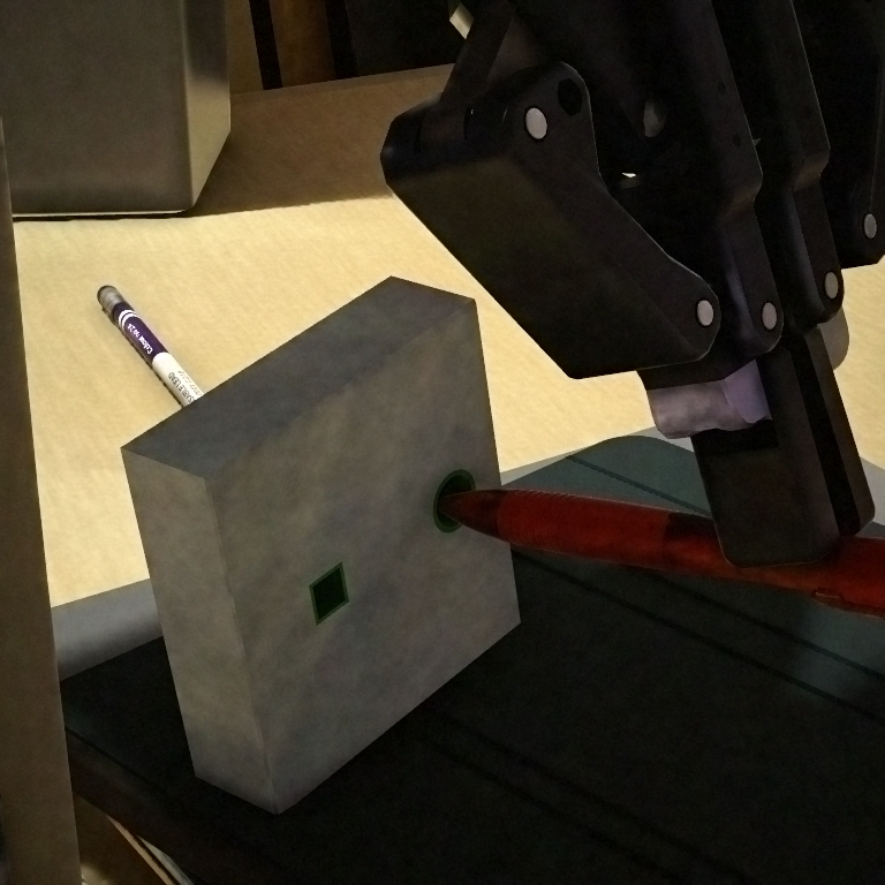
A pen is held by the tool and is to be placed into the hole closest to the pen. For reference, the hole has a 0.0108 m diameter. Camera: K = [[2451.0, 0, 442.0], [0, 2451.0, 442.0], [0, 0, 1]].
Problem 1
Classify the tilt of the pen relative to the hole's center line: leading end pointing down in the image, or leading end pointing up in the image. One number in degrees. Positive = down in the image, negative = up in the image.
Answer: 8
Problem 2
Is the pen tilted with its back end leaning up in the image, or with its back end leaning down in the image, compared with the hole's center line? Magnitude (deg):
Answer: Up, 8 deg
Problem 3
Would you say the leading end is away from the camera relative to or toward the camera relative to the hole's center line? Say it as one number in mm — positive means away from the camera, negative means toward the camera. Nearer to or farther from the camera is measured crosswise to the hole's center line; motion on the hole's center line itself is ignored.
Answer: -7.5
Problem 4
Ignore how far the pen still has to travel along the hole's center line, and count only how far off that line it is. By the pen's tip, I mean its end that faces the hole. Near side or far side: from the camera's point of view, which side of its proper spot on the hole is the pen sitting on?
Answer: Near side
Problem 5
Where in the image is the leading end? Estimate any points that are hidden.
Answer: [441, 504]
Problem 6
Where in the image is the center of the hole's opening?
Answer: [454, 501]
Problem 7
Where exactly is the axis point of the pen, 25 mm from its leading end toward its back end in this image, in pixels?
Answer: [543, 520]
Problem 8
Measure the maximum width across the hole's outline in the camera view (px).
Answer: 54 px
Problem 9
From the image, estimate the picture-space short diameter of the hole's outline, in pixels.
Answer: 32 px
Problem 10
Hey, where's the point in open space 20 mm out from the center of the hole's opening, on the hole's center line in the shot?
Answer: [531, 527]
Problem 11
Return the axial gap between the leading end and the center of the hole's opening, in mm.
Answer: 2.9 mm
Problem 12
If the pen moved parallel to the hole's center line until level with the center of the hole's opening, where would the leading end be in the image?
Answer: [430, 500]
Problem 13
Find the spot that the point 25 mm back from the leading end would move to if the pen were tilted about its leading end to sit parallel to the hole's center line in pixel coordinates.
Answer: [539, 538]
